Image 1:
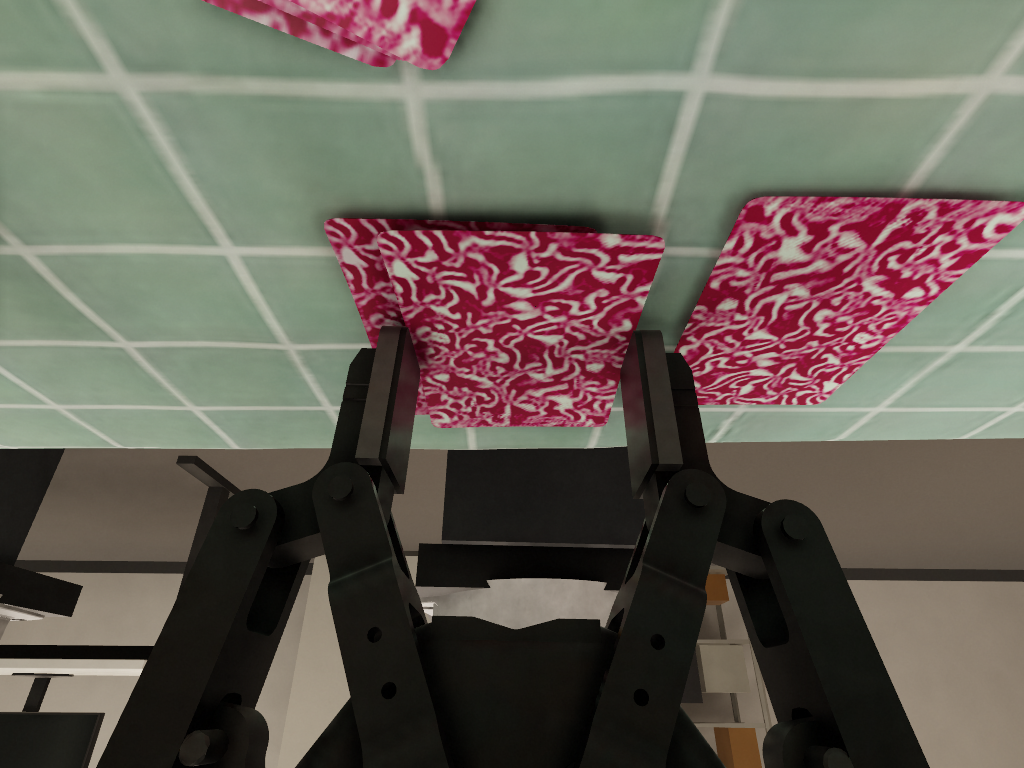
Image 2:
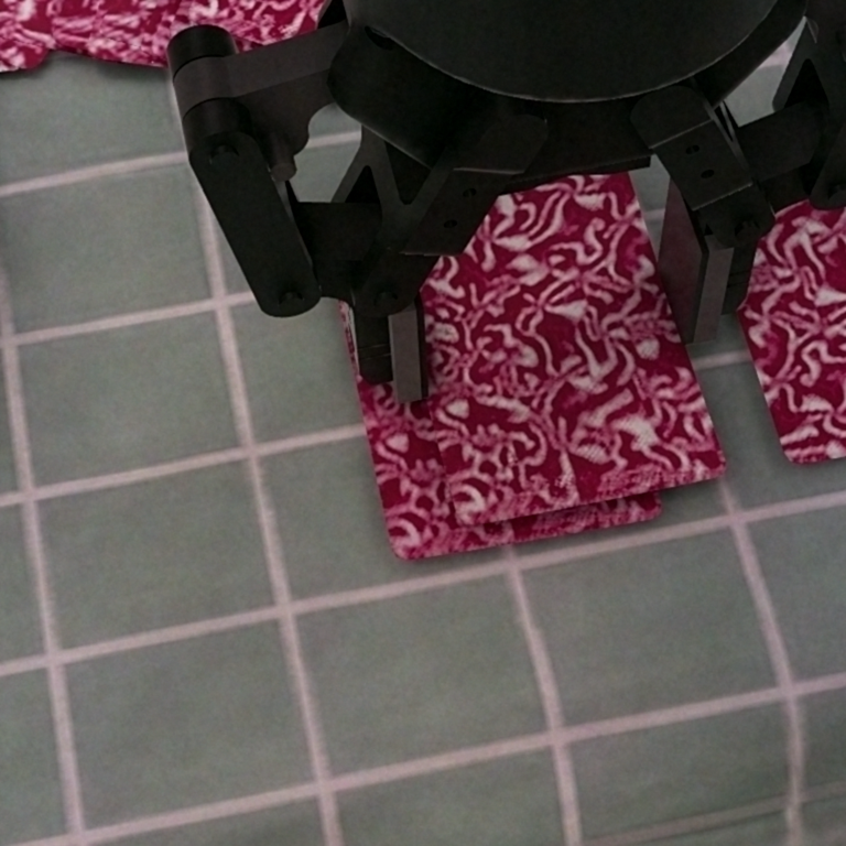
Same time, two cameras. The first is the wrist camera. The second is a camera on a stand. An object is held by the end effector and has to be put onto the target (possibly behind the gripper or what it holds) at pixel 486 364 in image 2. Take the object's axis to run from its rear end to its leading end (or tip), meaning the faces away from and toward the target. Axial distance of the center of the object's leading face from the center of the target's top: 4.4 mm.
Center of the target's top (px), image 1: (471, 338)
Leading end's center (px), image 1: (520, 346)
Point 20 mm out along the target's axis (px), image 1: (468, 404)
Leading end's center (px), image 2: (543, 332)
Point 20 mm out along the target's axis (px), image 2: (489, 315)
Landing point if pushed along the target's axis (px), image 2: (542, 342)
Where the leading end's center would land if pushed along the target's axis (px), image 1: (520, 332)

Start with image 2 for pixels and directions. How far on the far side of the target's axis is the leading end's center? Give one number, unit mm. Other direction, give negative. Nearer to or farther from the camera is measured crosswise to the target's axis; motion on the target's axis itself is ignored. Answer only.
6.5

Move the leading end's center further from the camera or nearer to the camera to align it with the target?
Nearer

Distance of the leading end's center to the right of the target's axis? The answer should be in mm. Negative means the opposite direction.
11.7

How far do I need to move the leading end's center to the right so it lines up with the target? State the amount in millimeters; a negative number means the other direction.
-11.7

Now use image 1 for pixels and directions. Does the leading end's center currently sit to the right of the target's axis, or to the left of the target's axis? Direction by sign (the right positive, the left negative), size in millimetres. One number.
13.0

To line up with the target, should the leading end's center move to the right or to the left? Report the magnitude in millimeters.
Left, 13.0 mm
